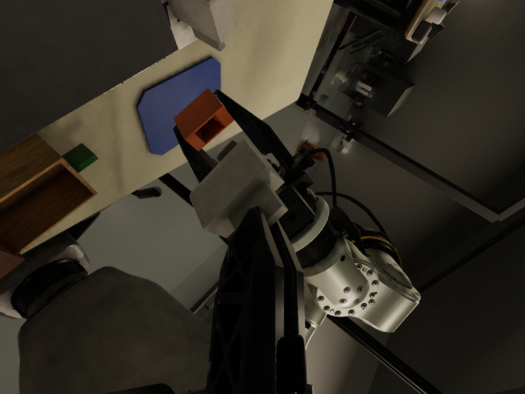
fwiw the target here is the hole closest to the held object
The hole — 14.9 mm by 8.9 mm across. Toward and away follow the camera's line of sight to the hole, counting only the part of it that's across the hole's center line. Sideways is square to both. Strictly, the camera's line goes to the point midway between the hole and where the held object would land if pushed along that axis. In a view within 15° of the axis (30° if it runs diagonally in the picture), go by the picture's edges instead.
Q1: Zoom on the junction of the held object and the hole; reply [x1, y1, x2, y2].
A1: [150, 90, 280, 220]
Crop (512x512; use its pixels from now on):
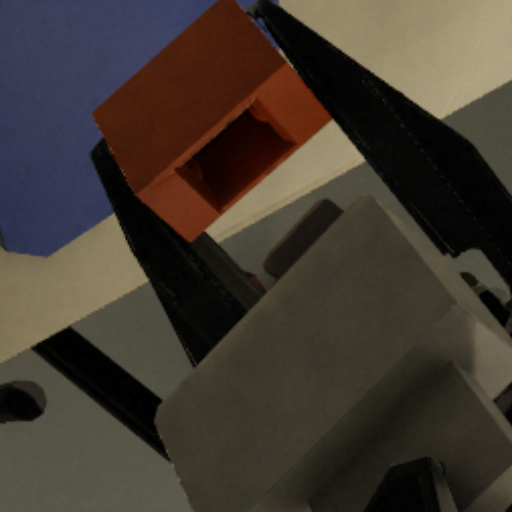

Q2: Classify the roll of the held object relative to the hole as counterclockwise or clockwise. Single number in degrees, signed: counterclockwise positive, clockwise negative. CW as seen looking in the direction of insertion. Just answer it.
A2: +7

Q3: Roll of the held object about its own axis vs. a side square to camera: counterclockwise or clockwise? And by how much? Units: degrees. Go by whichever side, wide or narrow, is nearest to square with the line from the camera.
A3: counterclockwise, 15 deg

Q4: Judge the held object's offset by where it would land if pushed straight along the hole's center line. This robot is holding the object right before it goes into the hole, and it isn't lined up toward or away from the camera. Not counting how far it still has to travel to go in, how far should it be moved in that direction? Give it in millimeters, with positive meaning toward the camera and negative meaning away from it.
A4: +2 mm

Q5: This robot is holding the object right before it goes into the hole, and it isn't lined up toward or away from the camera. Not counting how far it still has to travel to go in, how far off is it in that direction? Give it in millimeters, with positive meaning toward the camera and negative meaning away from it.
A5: -2 mm

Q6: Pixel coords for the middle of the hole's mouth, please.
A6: (236, 155)

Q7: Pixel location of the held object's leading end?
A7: (304, 234)

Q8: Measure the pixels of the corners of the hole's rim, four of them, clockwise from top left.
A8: (179, 168), (255, 101), (292, 143), (219, 206)

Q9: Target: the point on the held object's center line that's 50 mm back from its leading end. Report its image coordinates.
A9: (455, 453)

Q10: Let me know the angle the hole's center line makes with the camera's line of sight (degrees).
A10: 34 deg

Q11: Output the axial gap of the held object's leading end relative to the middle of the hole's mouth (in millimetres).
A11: 24 mm

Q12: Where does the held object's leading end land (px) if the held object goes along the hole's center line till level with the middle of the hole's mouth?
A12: (251, 156)
